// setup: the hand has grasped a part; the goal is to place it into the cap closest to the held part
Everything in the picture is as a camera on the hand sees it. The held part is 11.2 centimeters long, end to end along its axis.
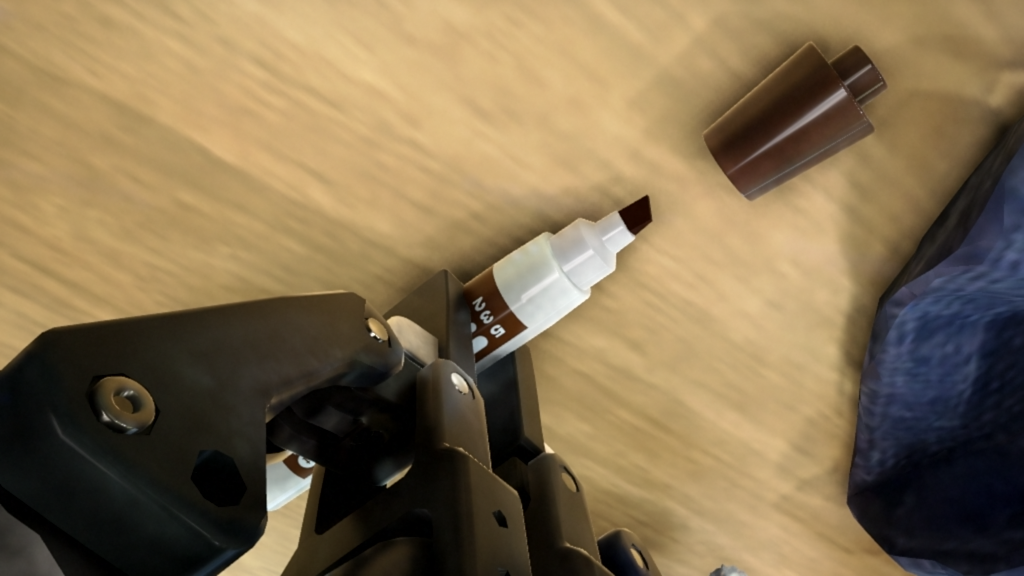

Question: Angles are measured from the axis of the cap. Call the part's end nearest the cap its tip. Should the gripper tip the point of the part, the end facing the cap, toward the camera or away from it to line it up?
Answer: Toward the camera
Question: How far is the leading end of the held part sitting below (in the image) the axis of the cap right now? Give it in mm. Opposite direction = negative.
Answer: -2.7
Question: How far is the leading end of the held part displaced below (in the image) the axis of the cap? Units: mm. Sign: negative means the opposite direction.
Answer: -2.7
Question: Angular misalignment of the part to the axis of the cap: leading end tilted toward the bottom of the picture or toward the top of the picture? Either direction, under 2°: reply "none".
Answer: none
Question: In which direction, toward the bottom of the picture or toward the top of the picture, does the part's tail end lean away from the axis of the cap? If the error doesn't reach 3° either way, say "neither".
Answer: neither
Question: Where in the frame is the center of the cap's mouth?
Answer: (727, 167)
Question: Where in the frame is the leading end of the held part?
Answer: (652, 202)
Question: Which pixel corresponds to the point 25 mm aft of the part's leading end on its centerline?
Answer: (549, 273)
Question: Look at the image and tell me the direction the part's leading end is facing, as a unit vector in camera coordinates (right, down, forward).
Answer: [0.78, -0.54, -0.32]
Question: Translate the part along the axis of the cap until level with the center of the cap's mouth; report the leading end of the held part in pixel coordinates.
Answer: (719, 154)
